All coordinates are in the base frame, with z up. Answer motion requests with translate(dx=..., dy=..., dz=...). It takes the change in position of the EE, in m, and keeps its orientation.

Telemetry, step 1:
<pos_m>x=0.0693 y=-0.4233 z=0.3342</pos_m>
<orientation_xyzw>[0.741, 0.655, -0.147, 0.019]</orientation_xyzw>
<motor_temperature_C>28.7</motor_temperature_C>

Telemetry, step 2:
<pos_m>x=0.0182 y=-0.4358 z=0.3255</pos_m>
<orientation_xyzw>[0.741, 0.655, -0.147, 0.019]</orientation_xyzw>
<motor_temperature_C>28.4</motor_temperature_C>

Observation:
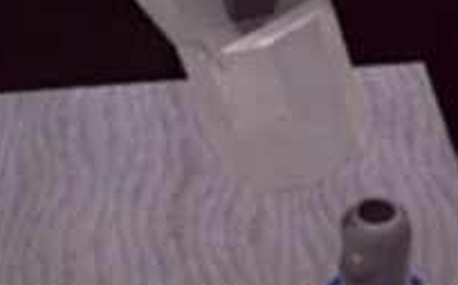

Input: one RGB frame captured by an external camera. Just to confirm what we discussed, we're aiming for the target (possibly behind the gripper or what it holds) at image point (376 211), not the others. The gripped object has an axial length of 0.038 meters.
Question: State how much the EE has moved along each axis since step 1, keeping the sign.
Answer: x=-0.0511 y=-0.0125 z=-0.0087
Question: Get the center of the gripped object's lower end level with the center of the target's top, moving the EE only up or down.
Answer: translate(dx=0.0000, dy=0.0000, dz=-0.0056)
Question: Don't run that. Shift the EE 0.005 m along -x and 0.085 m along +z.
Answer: translate(dx=-0.0050, dy=0.0000, dz=0.0850)
